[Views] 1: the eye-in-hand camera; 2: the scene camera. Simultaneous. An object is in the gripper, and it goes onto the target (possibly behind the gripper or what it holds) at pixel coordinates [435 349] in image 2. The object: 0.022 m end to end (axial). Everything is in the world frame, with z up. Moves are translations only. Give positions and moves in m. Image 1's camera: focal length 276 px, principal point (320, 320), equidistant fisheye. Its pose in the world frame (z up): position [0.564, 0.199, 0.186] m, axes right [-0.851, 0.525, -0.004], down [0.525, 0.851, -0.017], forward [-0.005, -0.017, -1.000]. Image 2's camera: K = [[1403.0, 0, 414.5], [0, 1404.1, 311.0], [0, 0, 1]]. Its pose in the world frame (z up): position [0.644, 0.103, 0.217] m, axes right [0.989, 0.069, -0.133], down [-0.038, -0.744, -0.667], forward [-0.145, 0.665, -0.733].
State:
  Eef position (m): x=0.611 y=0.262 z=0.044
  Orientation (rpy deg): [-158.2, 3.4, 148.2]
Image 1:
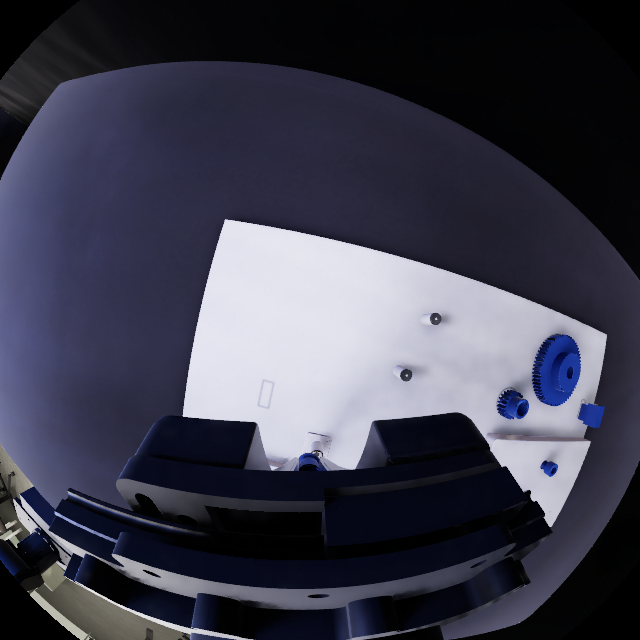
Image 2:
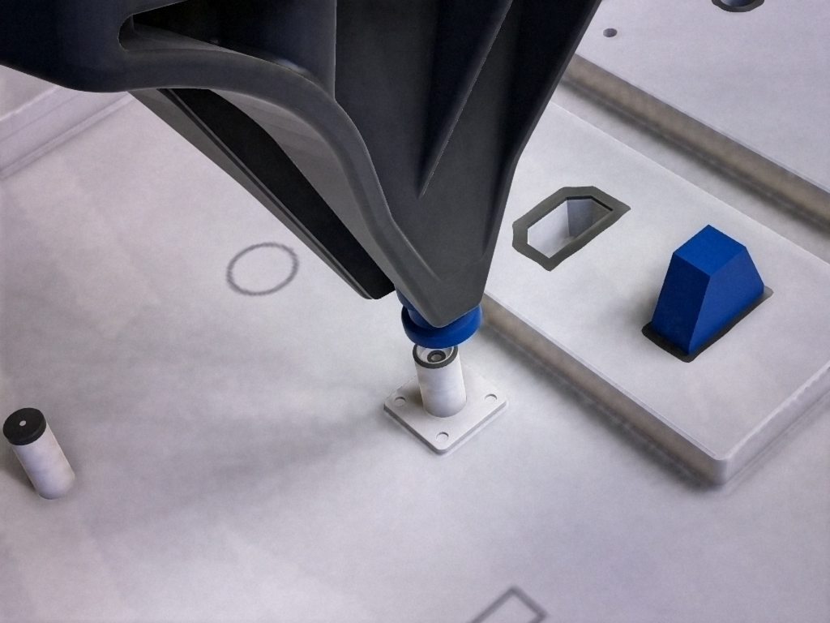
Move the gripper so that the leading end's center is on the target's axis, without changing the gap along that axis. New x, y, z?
x=0.608 y=0.266 z=0.044
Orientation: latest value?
[-158.2, 3.4, 148.2]
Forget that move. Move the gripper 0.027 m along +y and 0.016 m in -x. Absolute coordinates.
x=0.595 y=0.289 z=0.044
